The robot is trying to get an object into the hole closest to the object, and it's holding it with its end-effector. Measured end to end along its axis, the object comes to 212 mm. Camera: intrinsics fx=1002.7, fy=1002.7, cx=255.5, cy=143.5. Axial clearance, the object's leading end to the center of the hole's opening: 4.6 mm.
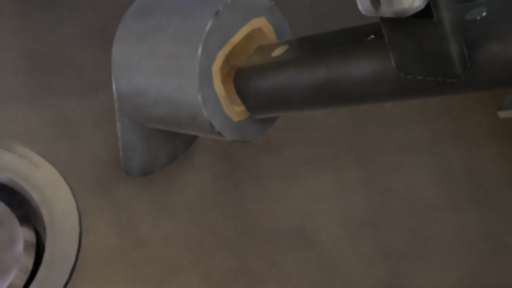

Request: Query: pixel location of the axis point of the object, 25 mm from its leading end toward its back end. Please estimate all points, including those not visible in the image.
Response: (309, 72)
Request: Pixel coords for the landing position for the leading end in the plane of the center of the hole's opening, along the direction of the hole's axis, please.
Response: (250, 79)
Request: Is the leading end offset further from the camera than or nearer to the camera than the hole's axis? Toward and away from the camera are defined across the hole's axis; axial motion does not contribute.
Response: further
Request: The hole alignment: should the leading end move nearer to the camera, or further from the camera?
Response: nearer
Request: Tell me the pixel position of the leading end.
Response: (260, 80)
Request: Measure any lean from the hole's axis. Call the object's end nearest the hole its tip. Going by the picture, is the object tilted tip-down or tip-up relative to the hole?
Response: tip-down
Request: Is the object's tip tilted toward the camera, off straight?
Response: No.
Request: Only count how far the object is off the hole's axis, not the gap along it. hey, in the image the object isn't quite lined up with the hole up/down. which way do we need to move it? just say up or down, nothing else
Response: up
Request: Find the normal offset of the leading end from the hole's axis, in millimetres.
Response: 4.2
